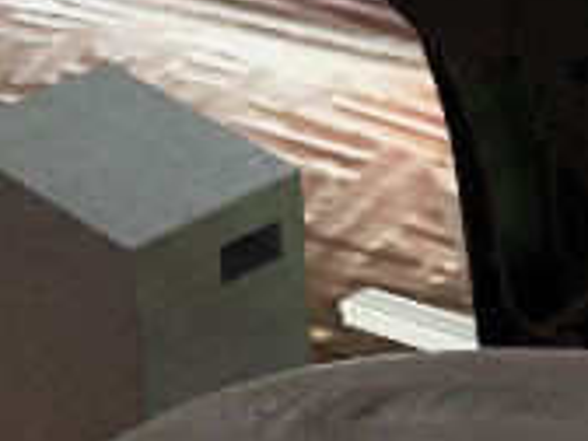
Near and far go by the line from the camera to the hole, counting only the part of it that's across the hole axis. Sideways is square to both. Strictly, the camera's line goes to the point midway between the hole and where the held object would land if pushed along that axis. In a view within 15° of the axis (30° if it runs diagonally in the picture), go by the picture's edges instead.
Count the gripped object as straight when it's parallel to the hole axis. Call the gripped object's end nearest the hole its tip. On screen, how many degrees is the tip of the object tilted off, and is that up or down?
9°, down
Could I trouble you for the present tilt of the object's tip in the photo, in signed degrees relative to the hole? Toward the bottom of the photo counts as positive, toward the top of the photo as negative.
+9°
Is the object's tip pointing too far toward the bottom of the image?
Yes
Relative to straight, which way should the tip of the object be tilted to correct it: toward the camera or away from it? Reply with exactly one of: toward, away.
toward
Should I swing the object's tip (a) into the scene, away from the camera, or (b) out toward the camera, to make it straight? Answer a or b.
b
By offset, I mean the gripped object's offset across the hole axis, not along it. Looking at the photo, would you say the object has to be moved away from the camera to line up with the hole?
No
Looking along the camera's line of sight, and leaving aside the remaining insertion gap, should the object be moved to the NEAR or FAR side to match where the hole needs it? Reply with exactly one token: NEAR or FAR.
NEAR
